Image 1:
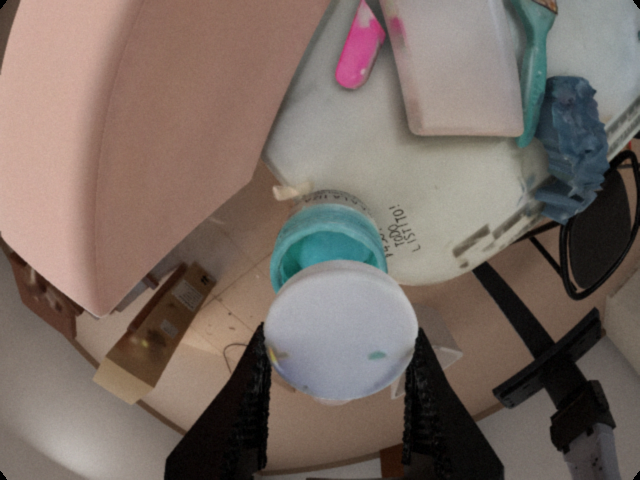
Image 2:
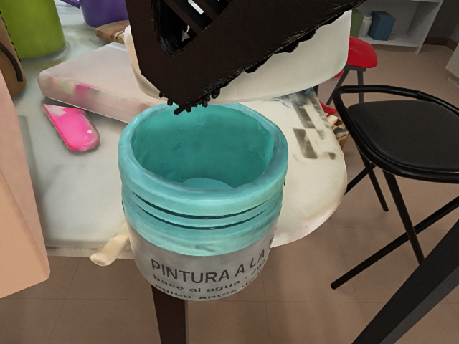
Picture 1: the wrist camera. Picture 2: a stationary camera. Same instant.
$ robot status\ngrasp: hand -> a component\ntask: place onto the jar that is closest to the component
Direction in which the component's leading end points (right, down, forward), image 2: [0.11, 0.82, 0.56]
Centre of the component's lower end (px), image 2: (238, 63)
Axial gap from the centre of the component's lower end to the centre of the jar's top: 30.1 mm
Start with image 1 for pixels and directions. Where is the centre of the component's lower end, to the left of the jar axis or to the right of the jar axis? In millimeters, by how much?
6.4 mm right
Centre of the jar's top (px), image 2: (206, 136)
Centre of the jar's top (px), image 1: (328, 280)
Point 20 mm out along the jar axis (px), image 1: (327, 302)
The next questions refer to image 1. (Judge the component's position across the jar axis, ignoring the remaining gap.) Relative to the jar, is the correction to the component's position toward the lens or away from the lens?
Toward the lens
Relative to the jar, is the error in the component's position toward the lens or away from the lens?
Away from the lens
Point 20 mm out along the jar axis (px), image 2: (207, 90)
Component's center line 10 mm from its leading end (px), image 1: (340, 338)
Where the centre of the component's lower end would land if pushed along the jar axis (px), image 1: (339, 292)
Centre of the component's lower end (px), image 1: (340, 327)
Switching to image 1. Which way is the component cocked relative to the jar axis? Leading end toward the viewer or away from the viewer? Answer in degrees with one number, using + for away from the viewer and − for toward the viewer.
13.0
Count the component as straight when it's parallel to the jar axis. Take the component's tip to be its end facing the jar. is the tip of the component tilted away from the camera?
yes
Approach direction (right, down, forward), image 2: [-0.08, 0.75, 0.66]
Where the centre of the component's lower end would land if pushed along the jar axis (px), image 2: (231, 137)
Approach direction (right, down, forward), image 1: [0.05, -0.41, 0.91]
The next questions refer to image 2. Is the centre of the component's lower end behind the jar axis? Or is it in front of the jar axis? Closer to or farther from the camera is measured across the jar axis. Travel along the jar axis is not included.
Behind
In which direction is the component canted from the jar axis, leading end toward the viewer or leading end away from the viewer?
Toward
